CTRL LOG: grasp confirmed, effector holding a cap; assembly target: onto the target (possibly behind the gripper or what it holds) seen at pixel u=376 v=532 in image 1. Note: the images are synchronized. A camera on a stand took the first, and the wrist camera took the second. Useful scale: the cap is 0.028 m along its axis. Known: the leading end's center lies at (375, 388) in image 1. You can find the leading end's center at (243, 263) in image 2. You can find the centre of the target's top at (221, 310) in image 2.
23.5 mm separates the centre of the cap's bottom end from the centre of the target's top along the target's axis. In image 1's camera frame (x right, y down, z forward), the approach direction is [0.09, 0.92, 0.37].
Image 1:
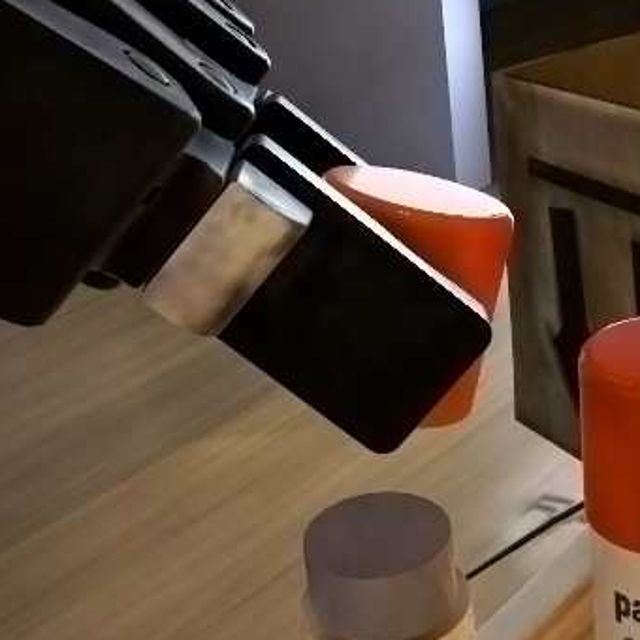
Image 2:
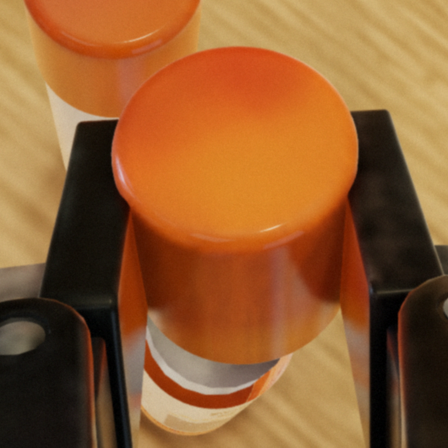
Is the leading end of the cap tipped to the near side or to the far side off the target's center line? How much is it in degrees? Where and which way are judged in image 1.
near side, 5 degrees
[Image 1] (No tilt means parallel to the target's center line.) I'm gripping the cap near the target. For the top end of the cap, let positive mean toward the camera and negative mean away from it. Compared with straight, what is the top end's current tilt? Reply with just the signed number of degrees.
-5
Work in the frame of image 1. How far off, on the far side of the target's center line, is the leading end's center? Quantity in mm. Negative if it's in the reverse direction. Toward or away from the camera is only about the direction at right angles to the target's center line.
-1.1
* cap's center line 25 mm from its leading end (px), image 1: (414, 212)
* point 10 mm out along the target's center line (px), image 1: (369, 472)
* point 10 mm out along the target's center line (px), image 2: (227, 298)
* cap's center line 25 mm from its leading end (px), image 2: (237, 150)
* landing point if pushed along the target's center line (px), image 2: (228, 294)
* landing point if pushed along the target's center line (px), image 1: (391, 535)
